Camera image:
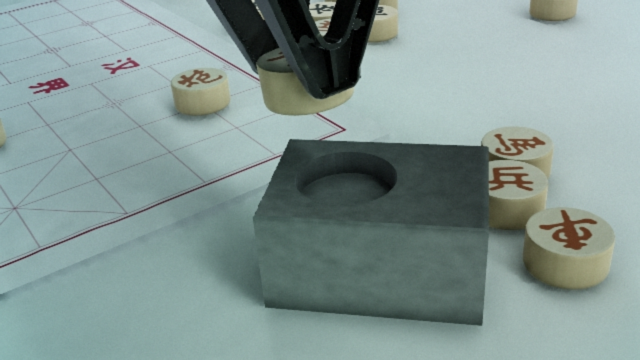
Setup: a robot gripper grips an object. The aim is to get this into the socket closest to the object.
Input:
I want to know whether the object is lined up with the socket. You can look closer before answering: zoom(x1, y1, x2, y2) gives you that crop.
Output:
zoom(210, 20, 530, 340)
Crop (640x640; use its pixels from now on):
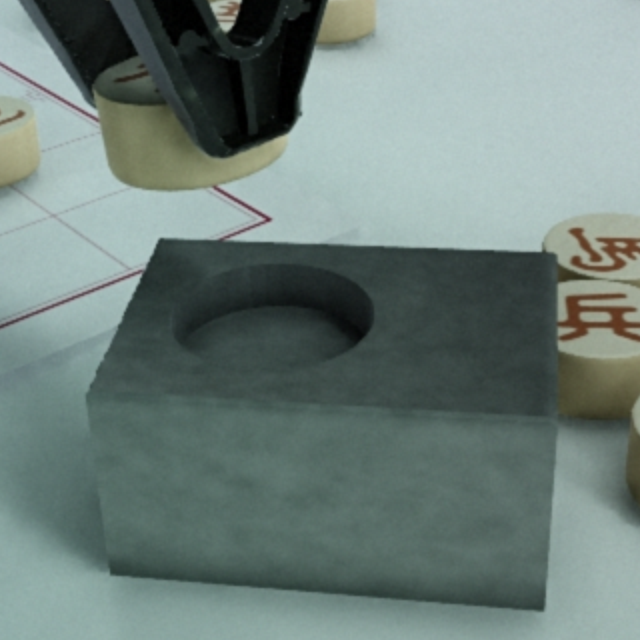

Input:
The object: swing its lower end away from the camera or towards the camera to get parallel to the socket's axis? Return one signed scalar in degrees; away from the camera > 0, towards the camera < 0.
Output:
+3.0

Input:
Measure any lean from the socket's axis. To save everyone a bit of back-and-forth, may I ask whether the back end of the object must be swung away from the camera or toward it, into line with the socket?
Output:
Toward

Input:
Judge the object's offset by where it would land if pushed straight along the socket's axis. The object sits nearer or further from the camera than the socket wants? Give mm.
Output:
Further, 3 mm.

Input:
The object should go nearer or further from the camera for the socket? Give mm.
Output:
Nearer, 3 mm.

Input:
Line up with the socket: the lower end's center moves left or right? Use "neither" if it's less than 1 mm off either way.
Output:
right

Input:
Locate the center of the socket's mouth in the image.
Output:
[271, 314]

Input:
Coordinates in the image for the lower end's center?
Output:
[199, 156]

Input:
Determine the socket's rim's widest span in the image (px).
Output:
204 px

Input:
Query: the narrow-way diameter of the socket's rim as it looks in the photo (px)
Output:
107 px

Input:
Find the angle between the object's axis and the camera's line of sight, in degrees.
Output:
68.1°

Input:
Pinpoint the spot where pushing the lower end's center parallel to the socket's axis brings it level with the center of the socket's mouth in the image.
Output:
[211, 306]
